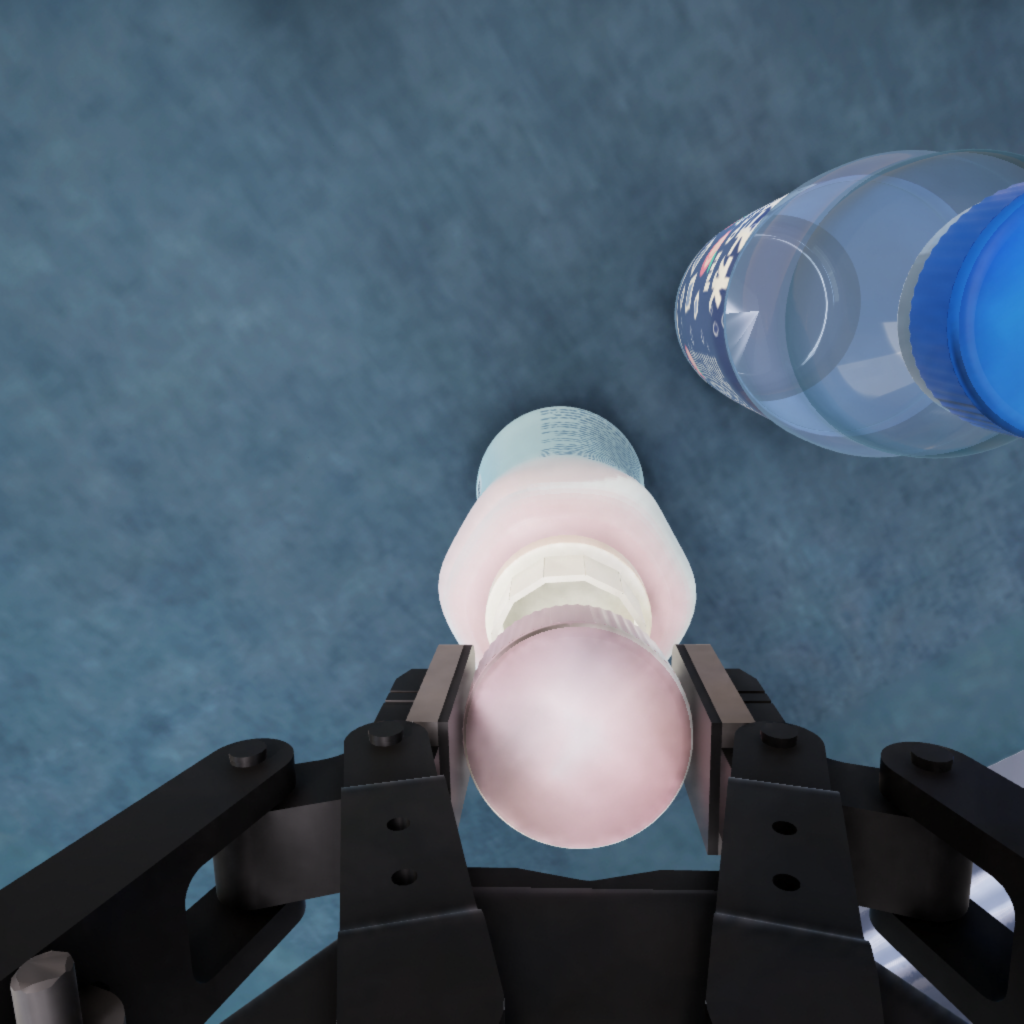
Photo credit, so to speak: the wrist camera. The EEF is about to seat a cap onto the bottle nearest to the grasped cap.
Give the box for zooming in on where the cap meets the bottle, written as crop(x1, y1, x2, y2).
crop(450, 520, 790, 860)
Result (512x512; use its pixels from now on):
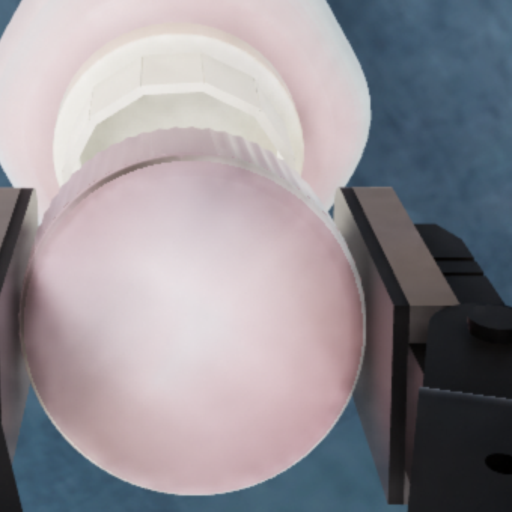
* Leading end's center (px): (185, 282)
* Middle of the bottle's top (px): (179, 193)
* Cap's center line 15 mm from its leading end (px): (190, 320)
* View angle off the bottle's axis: 24°
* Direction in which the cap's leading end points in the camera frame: [0.05, -0.05, 1.00]
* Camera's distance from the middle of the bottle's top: 17.4 cm
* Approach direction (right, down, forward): [0.06, -0.24, 0.97]
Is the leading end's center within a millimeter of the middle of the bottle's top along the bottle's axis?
No
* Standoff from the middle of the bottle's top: 20.8 mm
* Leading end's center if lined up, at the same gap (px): (182, 261)
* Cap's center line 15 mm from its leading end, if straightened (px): (188, 345)
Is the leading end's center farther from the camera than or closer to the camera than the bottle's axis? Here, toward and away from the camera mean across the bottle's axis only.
Farther
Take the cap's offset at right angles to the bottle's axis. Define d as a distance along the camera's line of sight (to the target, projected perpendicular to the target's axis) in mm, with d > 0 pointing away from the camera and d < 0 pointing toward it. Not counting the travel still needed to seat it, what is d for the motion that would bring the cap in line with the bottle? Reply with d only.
-2.9
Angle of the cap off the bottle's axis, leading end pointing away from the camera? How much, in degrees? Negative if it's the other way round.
11
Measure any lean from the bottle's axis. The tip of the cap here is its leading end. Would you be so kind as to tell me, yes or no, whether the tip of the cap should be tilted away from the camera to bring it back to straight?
No
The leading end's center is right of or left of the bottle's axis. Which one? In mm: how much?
Right, 0.4 mm
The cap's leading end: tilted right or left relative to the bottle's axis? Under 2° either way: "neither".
neither
